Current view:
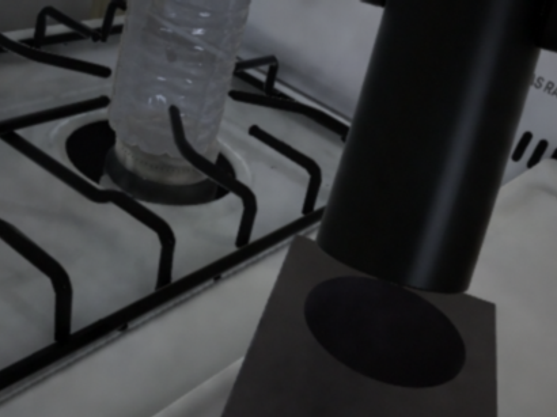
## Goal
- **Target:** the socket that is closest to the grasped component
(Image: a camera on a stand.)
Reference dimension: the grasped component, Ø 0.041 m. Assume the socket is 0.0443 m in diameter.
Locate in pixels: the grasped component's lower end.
(391, 264)
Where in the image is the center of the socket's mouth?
(385, 328)
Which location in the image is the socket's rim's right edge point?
(465, 362)
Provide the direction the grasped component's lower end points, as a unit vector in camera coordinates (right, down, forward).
[-0.27, 0.93, 0.24]
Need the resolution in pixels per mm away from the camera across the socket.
2.2
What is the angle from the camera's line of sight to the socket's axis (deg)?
56
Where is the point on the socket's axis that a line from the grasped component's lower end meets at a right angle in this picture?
(405, 282)
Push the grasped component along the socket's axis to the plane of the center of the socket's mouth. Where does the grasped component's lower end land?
(372, 310)
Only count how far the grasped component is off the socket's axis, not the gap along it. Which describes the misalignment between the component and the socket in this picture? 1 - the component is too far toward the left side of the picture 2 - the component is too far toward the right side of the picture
1
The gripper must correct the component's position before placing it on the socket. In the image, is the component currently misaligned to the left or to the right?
To the left
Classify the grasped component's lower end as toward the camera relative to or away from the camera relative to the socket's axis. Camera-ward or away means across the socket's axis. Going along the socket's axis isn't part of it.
Away
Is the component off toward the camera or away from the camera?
away from the camera
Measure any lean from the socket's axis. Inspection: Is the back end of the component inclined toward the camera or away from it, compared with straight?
The back end is inclined 17° away from the camera.
